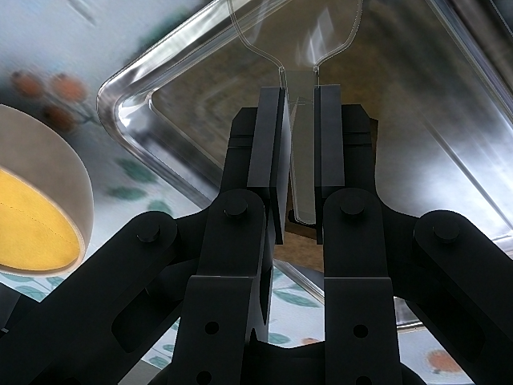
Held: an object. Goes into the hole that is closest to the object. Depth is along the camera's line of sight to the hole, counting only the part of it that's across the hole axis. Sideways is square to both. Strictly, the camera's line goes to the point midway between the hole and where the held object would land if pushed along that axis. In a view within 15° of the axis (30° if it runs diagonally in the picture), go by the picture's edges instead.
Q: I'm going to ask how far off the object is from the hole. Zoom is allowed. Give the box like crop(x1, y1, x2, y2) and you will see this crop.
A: crop(260, 160, 380, 280)
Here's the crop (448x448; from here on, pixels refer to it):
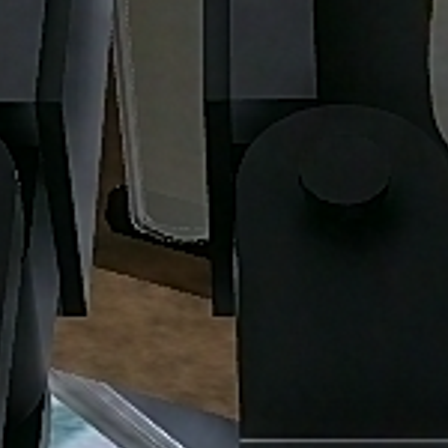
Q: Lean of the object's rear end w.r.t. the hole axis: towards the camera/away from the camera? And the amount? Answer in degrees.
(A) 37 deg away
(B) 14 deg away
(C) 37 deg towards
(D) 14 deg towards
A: D
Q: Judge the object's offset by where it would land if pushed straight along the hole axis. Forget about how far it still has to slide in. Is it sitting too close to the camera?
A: Yes
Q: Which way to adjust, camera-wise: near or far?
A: Far.
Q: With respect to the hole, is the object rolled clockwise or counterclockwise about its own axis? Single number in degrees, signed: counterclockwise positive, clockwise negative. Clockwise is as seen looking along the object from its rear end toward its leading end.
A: 5
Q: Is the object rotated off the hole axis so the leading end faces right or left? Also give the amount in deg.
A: 15 deg right
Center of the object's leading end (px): x=187, y=238
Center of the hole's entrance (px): x=177, y=224
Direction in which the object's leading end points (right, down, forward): [0.11, 0.50, 0.86]
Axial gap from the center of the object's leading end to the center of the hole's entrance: 2.7 mm
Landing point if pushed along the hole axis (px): x=179, y=252
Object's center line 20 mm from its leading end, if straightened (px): x=252, y=127
